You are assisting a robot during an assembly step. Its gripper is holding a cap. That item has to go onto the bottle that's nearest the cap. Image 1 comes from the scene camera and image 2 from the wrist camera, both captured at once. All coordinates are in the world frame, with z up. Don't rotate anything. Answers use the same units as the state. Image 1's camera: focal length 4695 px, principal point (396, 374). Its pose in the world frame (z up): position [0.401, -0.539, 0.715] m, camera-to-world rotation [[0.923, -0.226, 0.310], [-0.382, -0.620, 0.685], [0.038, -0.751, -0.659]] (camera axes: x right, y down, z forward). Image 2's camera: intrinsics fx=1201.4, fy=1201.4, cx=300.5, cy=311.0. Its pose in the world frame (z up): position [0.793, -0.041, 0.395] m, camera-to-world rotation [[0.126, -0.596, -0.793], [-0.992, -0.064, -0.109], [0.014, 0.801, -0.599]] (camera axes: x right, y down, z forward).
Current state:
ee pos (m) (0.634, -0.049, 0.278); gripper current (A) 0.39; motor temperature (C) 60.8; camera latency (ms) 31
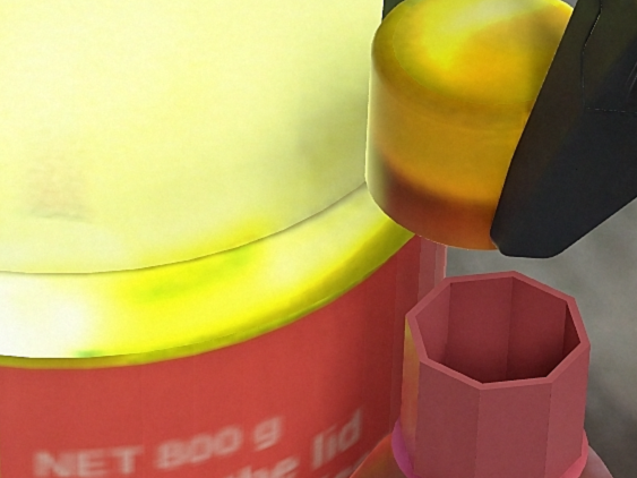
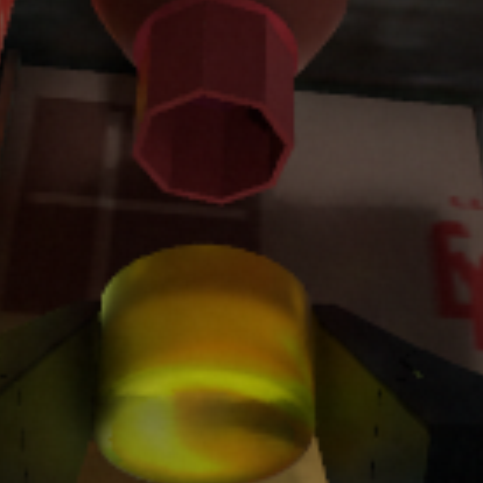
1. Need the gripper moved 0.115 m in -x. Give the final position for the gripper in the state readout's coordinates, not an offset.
(0.519, -0.049, 0.278)
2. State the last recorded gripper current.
0.39 A
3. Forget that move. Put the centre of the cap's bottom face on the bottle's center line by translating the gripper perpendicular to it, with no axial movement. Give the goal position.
(0.639, -0.049, 0.278)
